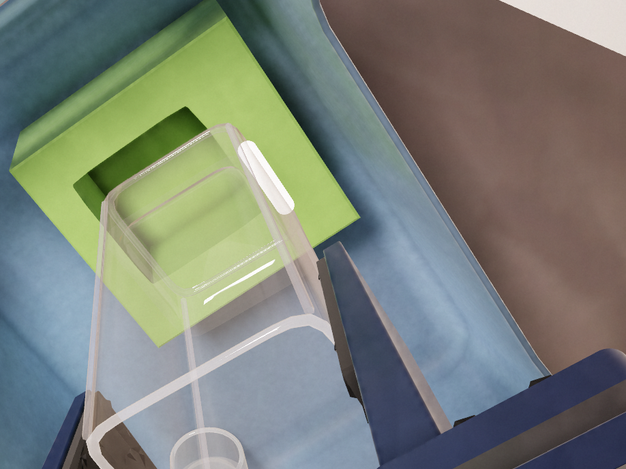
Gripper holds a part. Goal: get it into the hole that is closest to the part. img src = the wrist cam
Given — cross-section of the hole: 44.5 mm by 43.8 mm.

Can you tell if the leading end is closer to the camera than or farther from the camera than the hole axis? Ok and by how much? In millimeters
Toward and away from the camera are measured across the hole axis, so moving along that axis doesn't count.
10 mm closer

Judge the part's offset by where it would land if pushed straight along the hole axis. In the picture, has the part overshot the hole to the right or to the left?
It has overshot to the right.

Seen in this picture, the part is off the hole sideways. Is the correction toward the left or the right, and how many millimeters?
Toward the left, 9 mm

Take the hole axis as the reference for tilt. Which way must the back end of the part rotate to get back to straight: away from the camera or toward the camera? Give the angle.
Toward the camera, 7°

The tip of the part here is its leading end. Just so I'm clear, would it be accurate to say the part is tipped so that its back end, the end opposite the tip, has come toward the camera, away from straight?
No

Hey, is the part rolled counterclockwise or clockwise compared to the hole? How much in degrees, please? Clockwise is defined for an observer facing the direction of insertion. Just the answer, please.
1° clockwise

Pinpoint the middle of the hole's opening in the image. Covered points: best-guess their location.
[169, 198]

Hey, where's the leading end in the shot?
[203, 212]

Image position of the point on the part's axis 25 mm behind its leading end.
[215, 262]

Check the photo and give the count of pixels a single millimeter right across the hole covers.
3.2

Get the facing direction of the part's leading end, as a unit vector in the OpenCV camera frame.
[-0.11, -0.52, 0.85]

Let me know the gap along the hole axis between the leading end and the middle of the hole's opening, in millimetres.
39

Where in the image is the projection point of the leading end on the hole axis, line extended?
[179, 250]

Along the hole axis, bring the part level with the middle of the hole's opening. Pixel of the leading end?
[190, 163]

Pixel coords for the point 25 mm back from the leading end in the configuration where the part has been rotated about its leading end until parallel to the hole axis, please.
[213, 251]
